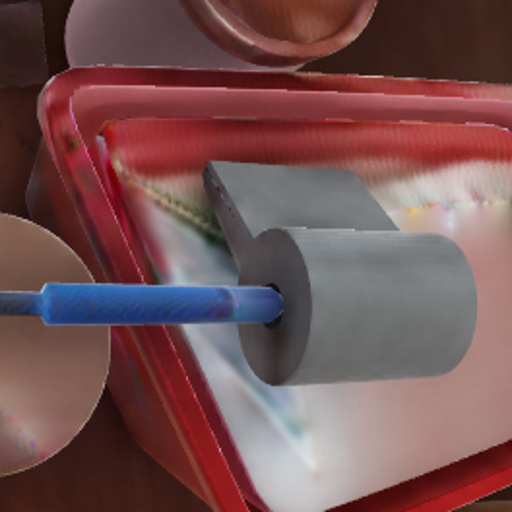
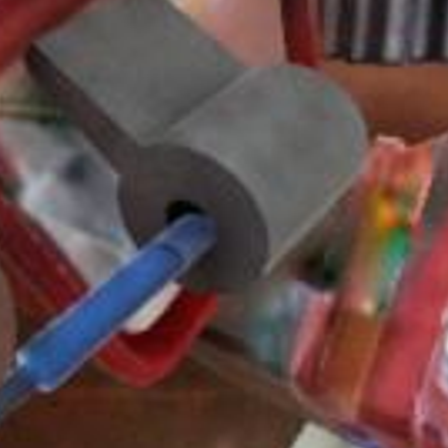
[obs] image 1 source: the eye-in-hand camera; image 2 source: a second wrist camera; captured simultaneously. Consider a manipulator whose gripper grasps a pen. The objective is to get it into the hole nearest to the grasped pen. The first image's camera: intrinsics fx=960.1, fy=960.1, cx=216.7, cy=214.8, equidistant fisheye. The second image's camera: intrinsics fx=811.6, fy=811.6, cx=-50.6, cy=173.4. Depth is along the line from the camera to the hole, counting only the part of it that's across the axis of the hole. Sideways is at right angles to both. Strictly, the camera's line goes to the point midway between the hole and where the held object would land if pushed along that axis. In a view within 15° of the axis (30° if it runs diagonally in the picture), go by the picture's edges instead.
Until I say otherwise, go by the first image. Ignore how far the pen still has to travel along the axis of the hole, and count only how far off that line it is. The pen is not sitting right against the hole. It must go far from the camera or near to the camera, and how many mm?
Far from the camera, by 4.0 mm.

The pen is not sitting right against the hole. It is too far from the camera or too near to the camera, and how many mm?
Too near to the camera, by 4.0 mm.

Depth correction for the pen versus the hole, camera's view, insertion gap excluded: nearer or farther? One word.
farther
